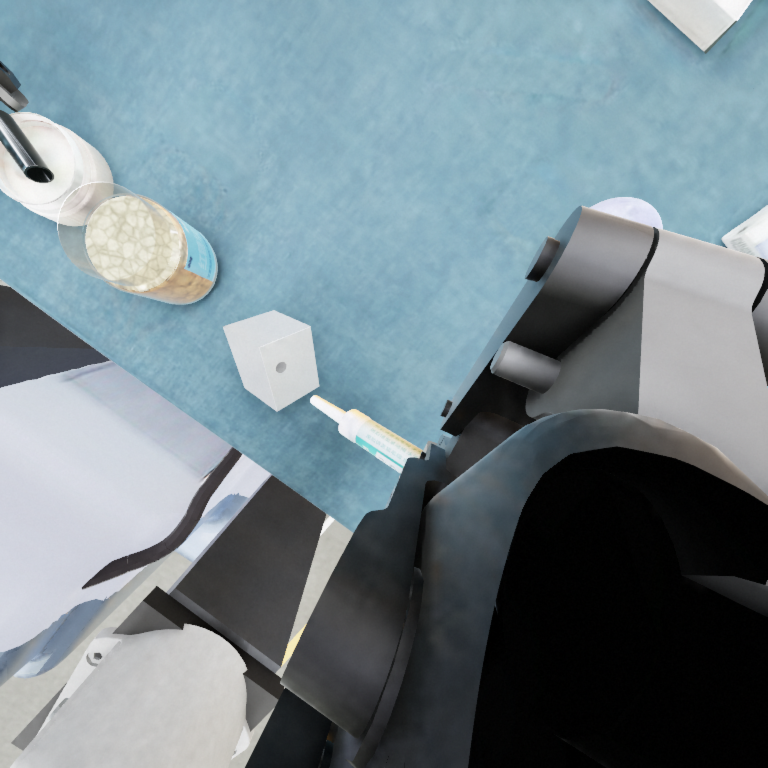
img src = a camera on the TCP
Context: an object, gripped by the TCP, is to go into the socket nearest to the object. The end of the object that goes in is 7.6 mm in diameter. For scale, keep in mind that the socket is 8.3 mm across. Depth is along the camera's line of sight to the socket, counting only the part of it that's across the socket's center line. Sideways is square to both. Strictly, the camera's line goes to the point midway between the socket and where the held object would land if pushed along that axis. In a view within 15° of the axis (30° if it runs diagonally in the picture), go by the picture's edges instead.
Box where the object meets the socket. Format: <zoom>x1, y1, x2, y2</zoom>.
<zoom>240, 330, 360, 450</zoom>
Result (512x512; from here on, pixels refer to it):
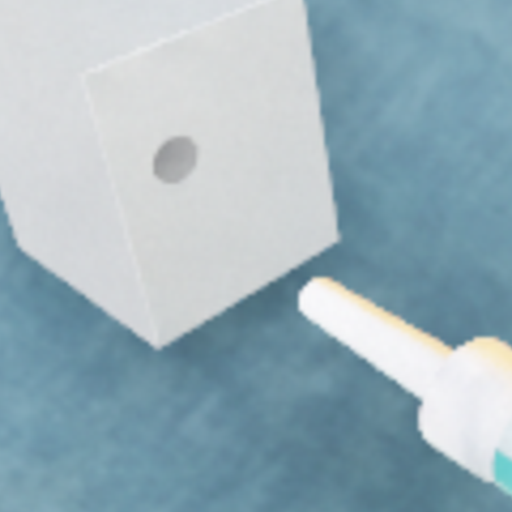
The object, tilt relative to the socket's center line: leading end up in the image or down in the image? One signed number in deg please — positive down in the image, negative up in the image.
-0.4
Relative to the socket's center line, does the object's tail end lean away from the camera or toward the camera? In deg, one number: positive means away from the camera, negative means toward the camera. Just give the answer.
-0.7
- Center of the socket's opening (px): (176, 159)
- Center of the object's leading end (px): (315, 295)
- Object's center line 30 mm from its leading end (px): (462, 390)
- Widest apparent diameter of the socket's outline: 52 px
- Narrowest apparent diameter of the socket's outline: 41 px
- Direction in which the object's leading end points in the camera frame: [-0.78, -0.39, 0.50]
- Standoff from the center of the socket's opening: 39 mm
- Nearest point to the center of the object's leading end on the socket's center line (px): (336, 255)
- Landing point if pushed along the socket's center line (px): (156, 196)
